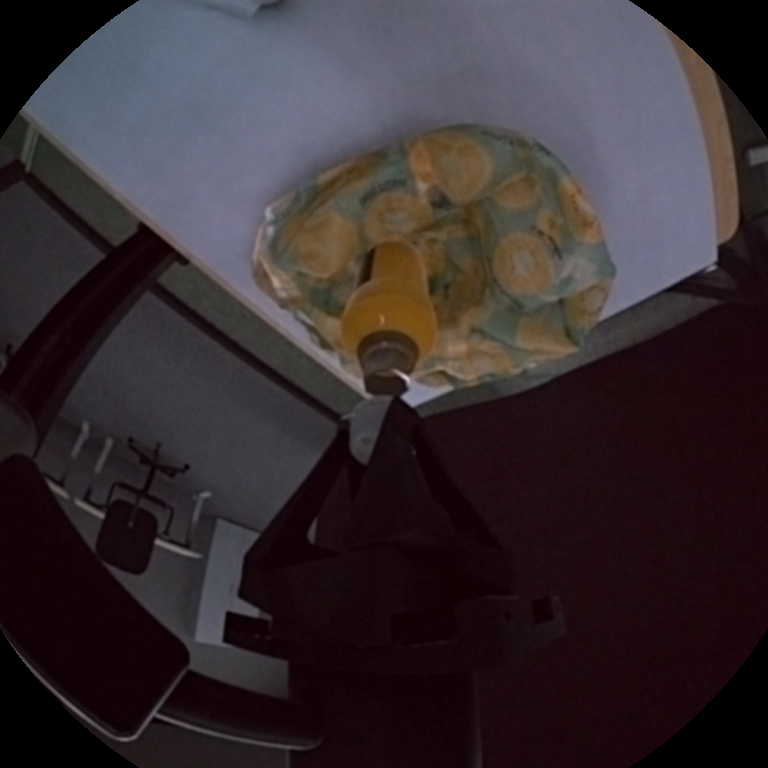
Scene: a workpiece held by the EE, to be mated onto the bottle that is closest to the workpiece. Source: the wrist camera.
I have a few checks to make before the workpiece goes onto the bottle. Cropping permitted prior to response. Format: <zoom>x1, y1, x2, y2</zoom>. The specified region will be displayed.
<zoom>330, 340, 440, 450</zoom>
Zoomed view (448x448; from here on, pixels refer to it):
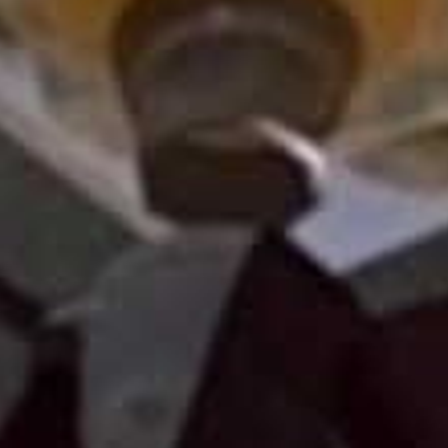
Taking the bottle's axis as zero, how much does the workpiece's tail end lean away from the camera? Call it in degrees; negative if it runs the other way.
-9
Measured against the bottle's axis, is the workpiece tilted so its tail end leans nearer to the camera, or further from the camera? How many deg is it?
Nearer, 9 deg
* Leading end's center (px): (220, 321)
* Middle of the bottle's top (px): (230, 184)
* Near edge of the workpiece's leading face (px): (224, 224)
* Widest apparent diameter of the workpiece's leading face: 262 px
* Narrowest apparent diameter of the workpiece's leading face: 179 px
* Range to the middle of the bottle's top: 16.4 cm
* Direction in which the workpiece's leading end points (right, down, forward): [0.03, -0.65, 0.76]
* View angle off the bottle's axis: 49 deg
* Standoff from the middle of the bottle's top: 21.1 mm
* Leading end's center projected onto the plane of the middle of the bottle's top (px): (227, 186)
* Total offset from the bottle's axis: 0.5 mm
